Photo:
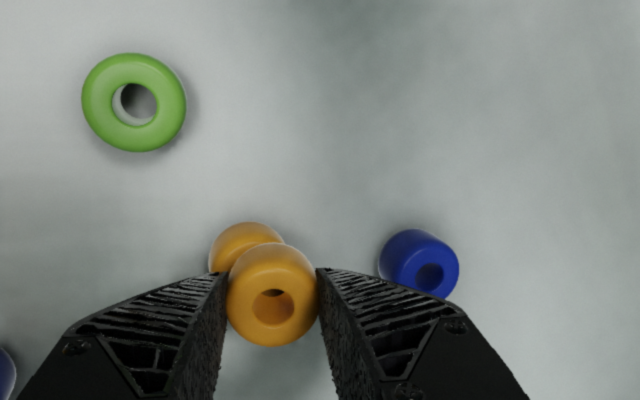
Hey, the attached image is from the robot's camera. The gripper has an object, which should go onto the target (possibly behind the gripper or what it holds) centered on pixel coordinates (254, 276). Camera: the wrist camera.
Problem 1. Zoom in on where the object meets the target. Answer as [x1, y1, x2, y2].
[190, 170, 400, 380]
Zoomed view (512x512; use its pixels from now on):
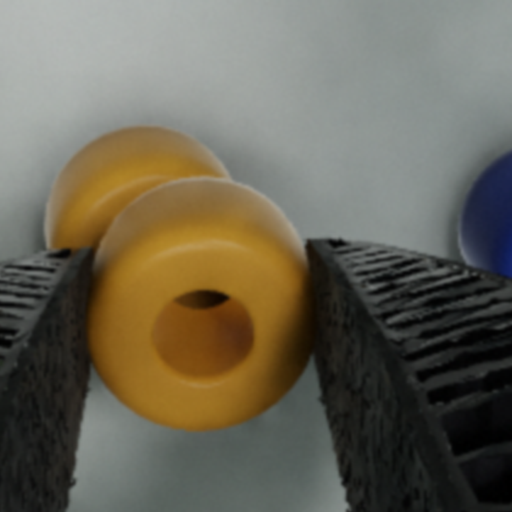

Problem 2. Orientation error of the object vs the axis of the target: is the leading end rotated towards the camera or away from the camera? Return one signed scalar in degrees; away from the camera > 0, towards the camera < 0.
4

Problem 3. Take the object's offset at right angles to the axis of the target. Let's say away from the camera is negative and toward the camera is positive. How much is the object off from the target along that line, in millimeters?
-1.7 mm

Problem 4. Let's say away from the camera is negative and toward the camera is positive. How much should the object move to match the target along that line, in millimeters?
+1.7 mm

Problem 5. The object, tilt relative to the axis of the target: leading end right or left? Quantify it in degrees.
Right, 8 degrees

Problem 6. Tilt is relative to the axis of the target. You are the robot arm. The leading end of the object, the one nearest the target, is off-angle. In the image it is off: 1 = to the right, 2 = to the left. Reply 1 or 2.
1
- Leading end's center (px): [200, 267]
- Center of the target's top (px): [156, 260]
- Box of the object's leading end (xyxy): [99, 173, 299, 357]
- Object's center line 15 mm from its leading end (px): [202, 320]
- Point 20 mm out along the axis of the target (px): [180, 334]
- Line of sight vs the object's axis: 25 degrees
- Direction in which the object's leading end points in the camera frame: [-0.12, -0.26, 0.96]
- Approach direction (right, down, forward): [-0.27, -0.28, 0.92]
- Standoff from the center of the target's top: 3.2 mm
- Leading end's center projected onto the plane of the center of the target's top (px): [196, 257]
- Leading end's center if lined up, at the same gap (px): [159, 271]
